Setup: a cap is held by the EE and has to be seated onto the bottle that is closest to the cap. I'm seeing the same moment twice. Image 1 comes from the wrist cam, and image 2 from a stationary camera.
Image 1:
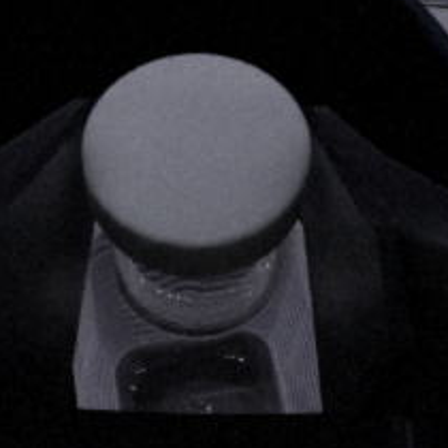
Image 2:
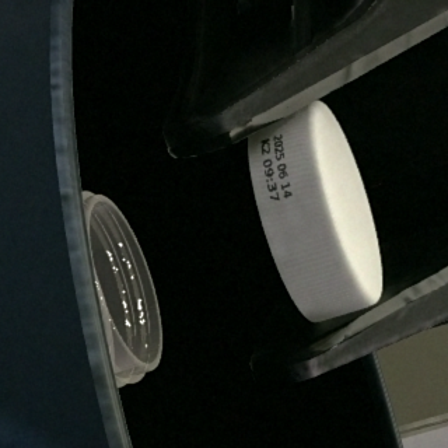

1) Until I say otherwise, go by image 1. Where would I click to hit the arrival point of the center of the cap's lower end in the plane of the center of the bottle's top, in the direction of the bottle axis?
(199, 247)
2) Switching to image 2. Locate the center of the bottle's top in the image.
(126, 282)
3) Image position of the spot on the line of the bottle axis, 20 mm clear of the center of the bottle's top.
(224, 251)
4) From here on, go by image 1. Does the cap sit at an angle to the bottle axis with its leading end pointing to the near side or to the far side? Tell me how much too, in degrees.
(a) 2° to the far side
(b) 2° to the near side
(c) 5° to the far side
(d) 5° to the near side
b
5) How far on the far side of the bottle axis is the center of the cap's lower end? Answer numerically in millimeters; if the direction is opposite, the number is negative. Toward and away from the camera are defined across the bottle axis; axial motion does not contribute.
-4.9
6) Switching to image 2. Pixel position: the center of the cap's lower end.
(286, 220)
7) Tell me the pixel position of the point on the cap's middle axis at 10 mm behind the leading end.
(337, 204)
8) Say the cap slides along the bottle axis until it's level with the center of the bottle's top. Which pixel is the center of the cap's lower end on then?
(129, 269)
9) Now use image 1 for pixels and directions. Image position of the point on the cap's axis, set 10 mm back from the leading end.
(196, 148)
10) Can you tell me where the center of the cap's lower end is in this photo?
(197, 177)
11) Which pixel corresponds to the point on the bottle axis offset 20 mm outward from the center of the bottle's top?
(193, 185)
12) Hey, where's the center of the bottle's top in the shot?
(195, 227)
